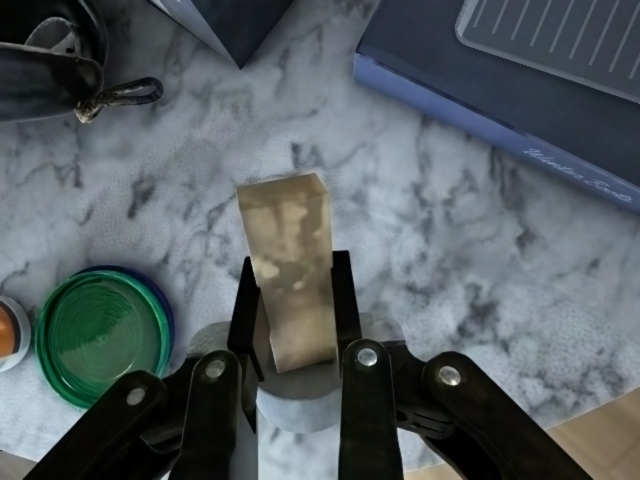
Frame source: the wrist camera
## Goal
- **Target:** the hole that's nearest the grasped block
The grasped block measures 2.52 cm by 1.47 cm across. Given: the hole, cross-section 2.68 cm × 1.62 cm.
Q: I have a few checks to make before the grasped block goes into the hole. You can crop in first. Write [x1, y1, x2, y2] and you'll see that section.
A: [70, 120, 430, 480]
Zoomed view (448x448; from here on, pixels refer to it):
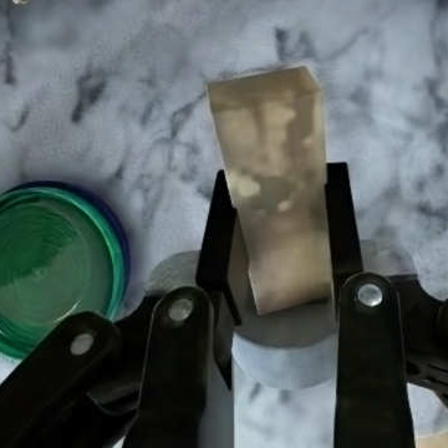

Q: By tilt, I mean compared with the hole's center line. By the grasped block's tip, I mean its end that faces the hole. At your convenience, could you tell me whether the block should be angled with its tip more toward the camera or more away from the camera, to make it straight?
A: Toward

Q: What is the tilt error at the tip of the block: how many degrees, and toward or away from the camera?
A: 5° away from the camera

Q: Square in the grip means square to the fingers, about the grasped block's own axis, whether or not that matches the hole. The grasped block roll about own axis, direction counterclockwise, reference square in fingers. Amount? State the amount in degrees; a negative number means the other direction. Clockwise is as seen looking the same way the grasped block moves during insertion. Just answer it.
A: 14

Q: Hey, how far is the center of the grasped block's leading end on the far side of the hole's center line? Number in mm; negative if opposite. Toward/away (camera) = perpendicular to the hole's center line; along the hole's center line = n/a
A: -2.9

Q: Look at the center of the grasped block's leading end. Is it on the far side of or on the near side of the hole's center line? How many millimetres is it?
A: near side, 2.9 mm

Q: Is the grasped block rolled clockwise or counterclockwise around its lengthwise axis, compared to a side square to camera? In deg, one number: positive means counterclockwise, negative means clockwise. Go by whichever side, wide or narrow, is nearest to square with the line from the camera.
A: 6

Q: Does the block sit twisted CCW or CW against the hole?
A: It sits twisted 19° CCW.

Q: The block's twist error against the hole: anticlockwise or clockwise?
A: The twist error is anticlockwise.
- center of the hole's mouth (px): (289, 284)
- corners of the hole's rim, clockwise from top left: (255, 267), (329, 266), (328, 304), (247, 304)
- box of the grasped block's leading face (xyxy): [251, 261, 334, 316]
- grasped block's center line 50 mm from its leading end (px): (274, 171)
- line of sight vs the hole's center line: 43°
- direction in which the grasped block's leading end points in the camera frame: [0.07, 0.81, 0.59]
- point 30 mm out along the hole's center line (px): (278, 216)
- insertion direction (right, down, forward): [0.09, 0.86, 0.51]
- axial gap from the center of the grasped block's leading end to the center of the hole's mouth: 1.8 mm
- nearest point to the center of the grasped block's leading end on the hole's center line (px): (289, 281)
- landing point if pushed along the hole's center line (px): (292, 291)
